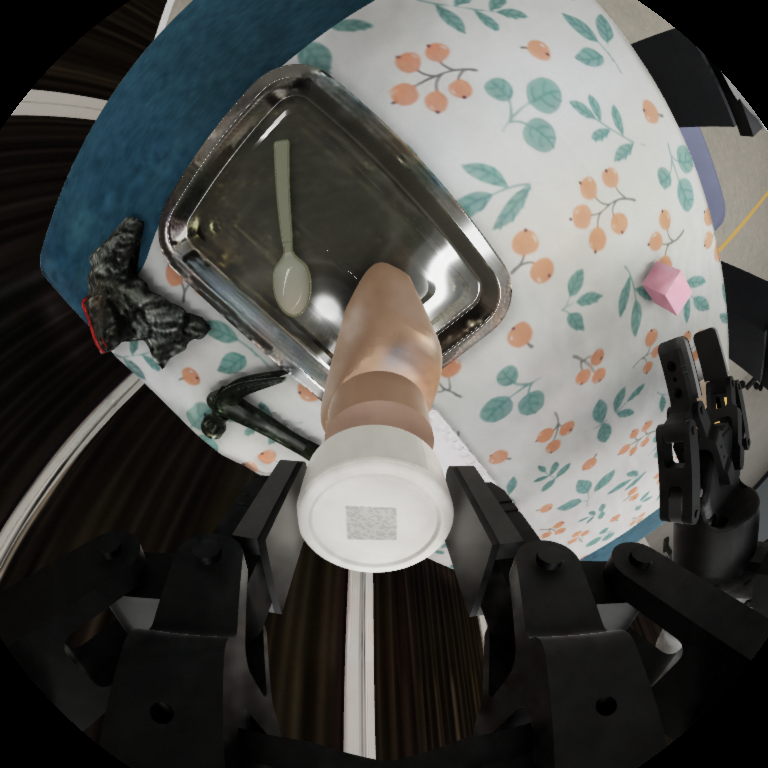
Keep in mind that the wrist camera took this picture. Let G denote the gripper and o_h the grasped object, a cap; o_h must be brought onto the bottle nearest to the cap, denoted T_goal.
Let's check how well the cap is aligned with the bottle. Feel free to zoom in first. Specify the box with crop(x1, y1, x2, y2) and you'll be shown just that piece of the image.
crop(250, 390, 460, 600)
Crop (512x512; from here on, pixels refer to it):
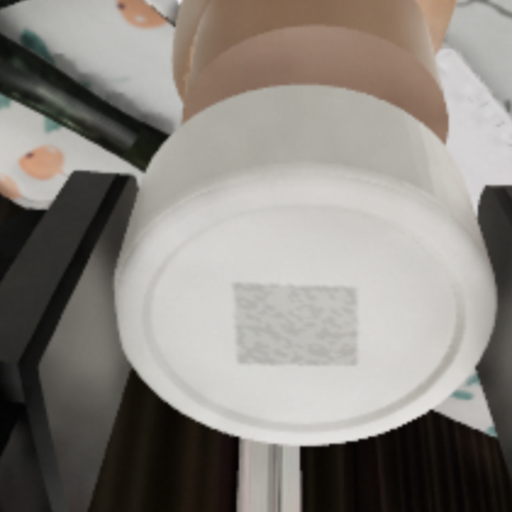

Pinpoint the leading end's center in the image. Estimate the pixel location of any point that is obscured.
(303, 233)

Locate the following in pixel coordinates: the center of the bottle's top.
(315, 136)

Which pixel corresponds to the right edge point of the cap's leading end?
(470, 227)

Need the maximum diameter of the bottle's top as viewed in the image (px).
268

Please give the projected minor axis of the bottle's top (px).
196

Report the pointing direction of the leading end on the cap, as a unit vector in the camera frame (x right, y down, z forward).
[-0.03, -0.32, 0.95]

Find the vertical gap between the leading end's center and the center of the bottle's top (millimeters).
15.9

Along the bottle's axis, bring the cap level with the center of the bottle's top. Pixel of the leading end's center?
(302, 145)

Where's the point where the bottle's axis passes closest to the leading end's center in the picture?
(317, 225)

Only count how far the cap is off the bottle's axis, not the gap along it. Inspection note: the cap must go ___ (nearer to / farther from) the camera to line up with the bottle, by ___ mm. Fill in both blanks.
Nearer to, 1.5 mm

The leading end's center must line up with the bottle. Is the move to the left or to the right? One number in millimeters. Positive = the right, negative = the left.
1.7

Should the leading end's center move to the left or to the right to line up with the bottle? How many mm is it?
1.7 mm right

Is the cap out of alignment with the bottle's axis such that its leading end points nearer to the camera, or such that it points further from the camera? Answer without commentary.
Further

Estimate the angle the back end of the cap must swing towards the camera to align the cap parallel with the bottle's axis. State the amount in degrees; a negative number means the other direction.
-13
